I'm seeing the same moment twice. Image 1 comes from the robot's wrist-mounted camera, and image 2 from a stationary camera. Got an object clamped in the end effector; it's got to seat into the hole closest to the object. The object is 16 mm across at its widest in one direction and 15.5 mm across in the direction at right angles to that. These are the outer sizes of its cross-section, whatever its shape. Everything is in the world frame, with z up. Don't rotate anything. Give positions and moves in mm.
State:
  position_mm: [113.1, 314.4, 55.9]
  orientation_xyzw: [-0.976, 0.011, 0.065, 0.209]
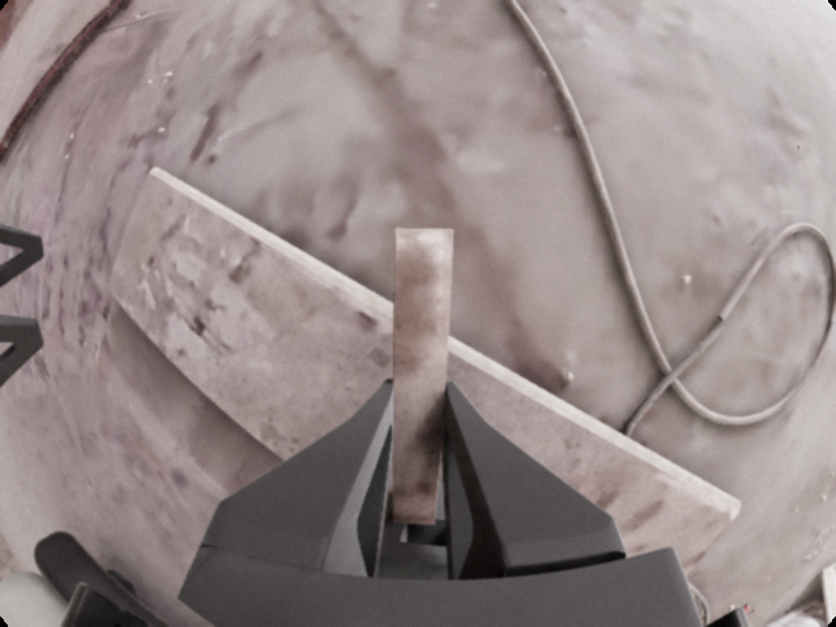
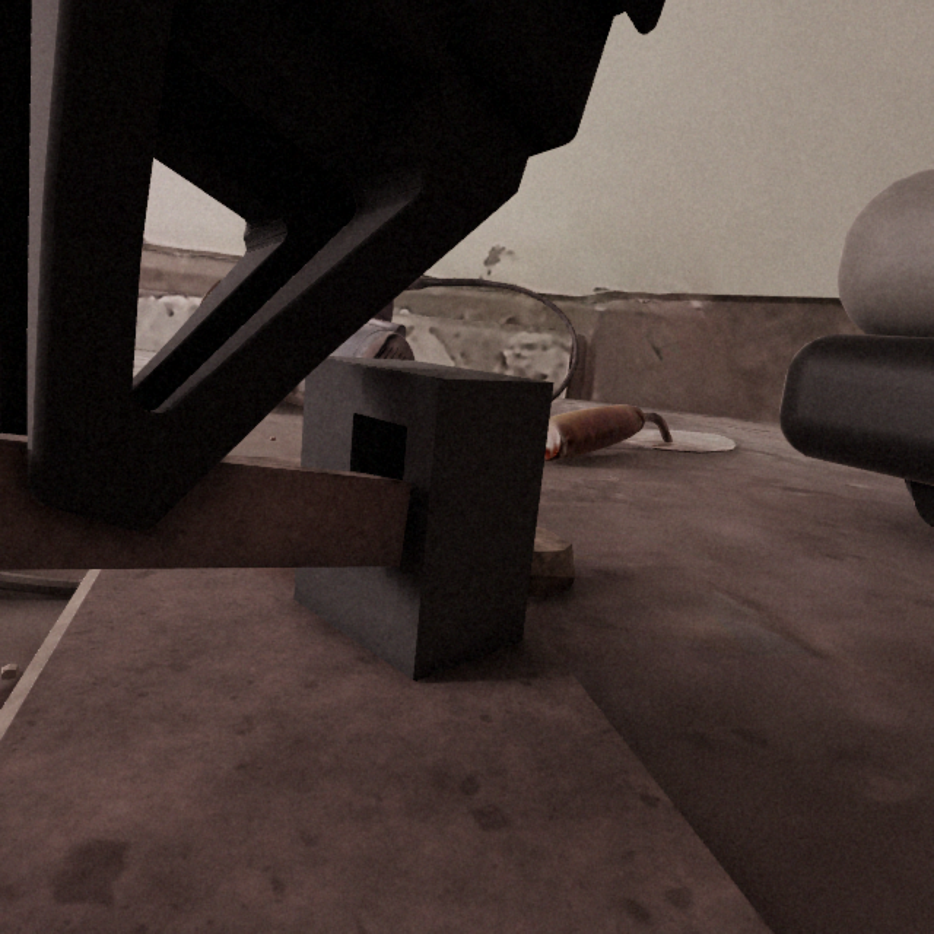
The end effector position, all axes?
[113.1, 314.4, 55.9]

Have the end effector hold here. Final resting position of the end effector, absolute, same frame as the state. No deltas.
[113.1, 314.4, 55.9]
